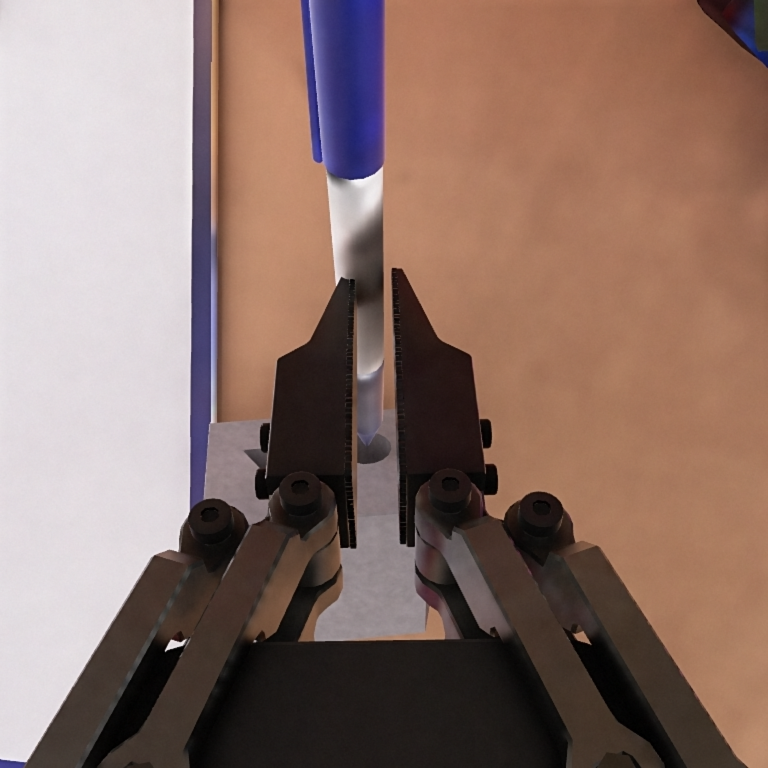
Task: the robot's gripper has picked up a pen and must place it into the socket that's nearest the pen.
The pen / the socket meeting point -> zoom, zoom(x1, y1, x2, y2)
zoom(260, 280, 460, 480)
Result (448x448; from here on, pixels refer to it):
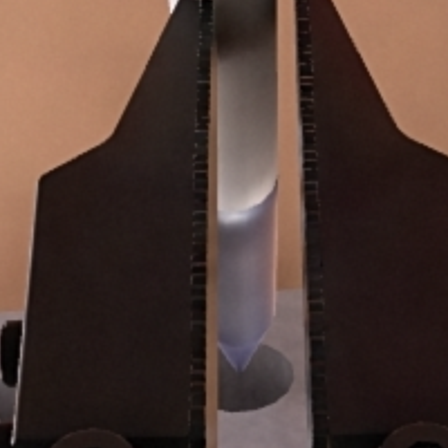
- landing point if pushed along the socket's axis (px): (240, 375)
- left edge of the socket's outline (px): (181, 377)
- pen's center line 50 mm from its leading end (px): (230, 158)
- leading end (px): (239, 366)
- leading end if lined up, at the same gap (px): (237, 366)
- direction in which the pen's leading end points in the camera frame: [0.00, 0.49, 0.87]
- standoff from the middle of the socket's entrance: 2 mm
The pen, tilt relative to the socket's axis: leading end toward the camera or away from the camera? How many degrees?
away, 25.5°
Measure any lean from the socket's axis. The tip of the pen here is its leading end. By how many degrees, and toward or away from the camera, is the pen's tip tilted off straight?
25.5 degrees, away from the camera.
